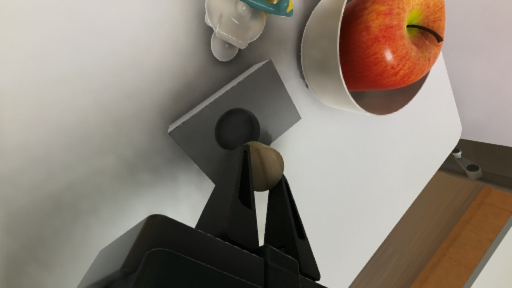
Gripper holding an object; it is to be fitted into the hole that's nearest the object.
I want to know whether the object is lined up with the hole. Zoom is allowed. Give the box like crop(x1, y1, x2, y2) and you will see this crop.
crop(160, 80, 310, 230)
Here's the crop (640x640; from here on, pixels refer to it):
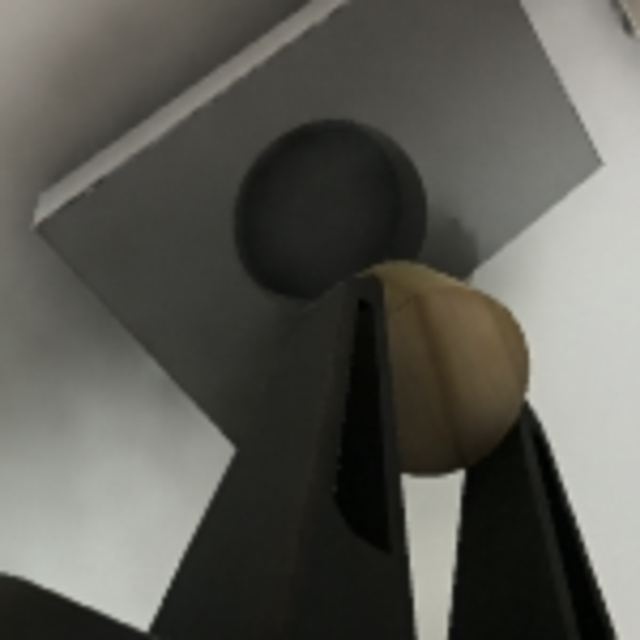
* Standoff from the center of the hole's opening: 1 mm
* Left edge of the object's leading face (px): x=309, y=358
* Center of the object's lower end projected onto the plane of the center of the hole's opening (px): x=390, y=343
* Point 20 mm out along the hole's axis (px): x=374, y=246
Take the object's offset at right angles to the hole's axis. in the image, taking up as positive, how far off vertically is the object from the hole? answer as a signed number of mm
-23 mm
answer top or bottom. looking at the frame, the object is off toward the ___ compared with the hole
bottom
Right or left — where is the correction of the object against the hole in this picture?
Left
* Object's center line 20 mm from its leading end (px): x=441, y=381
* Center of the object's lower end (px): x=393, y=345
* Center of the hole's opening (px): x=335, y=221
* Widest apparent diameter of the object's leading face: 173 px
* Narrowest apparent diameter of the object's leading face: 151 px
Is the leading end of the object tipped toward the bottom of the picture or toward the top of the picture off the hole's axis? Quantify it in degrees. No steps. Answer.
Down, 2°
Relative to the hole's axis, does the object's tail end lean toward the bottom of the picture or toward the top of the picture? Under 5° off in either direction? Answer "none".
none
